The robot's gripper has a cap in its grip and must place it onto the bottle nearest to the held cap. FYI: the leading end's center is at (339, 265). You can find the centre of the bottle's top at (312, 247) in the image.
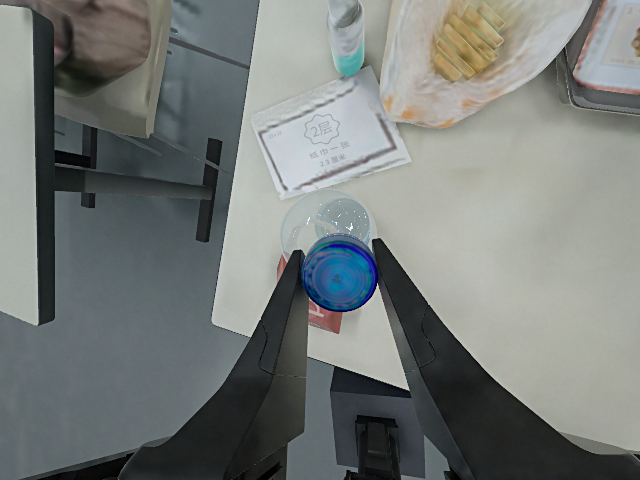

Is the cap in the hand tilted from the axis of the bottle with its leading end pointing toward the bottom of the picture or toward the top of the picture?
up
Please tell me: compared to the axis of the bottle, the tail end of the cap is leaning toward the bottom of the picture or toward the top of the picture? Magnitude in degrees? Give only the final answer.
6° down
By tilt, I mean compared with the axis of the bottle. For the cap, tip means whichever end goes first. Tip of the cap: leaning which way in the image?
Left
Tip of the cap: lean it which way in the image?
Right
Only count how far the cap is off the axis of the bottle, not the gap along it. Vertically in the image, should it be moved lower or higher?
Higher
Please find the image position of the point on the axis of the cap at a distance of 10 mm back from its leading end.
(339, 274)
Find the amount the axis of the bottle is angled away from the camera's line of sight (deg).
17
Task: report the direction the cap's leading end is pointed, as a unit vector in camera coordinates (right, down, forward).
[0.12, -0.25, 0.96]
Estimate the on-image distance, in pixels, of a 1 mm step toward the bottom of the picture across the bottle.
1.9
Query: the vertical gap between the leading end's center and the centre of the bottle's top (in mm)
5.0
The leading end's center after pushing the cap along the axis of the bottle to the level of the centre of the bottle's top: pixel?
(340, 263)
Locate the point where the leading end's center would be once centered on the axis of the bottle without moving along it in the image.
(309, 249)
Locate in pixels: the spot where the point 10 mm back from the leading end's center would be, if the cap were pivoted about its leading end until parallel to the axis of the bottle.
(337, 271)
